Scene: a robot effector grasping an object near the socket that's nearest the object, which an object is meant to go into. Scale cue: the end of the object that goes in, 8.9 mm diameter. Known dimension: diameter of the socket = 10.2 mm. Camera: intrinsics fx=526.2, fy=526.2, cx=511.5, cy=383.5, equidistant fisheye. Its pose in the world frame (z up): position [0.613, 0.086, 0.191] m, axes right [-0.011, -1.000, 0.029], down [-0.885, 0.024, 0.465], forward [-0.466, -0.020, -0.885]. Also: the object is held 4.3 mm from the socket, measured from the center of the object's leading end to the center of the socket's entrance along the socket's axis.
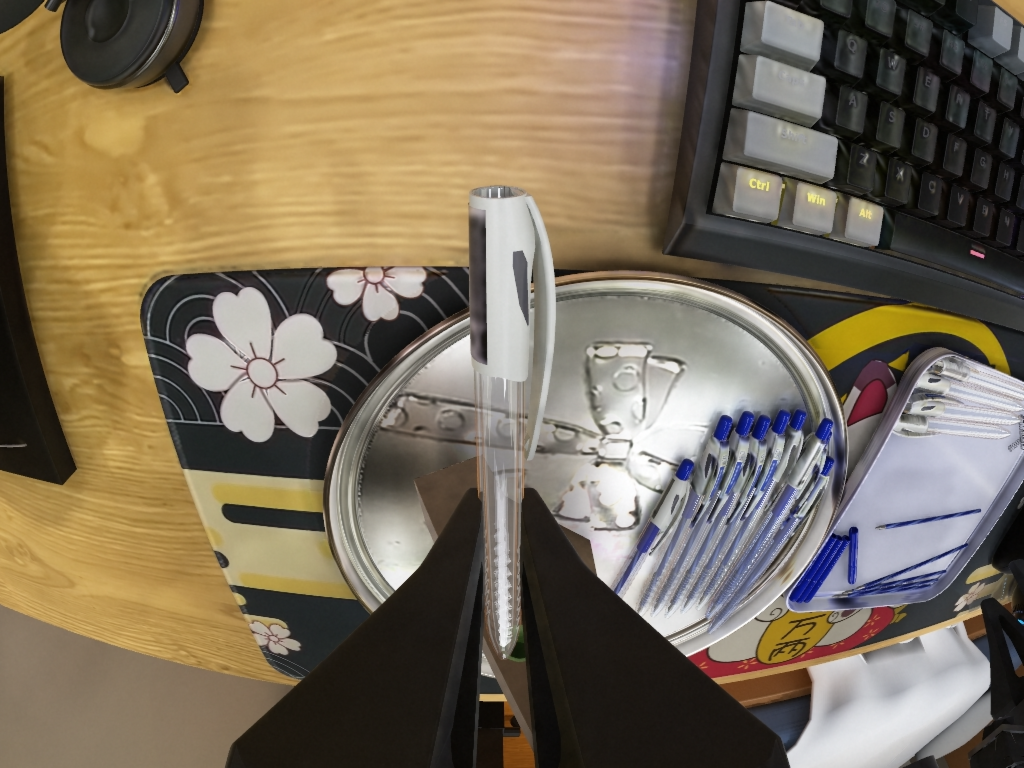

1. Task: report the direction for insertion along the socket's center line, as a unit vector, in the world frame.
[-0.95, 0.00, -0.32]
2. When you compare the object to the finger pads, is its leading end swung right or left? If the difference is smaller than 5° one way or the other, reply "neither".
neither
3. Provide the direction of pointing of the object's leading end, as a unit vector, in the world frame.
[-0.99, 0.01, -0.11]
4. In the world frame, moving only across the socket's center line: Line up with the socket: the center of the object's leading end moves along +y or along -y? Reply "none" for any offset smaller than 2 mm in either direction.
-y
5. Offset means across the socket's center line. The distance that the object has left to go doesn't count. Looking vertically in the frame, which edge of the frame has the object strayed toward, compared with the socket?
The bottom edge
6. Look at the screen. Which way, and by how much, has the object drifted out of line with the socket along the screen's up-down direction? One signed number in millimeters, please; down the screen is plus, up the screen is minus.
+5.0 mm
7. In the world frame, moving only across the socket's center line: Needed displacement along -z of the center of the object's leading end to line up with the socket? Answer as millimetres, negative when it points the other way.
4.6
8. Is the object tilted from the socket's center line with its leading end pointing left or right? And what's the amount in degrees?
left, 0.4°
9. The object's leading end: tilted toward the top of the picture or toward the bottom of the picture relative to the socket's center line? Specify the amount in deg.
down, 12.0°
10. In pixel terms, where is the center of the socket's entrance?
(519, 643)
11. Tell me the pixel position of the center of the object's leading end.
(503, 655)
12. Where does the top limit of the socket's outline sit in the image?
(519, 627)
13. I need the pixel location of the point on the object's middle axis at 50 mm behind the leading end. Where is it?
(502, 556)
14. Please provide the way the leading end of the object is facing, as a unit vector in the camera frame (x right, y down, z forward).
[-0.01, 0.83, 0.56]
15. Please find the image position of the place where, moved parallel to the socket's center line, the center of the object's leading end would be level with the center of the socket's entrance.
(504, 658)
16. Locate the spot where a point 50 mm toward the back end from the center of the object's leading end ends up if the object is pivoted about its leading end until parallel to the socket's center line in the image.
(500, 598)
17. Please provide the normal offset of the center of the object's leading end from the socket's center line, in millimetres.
6.8 mm
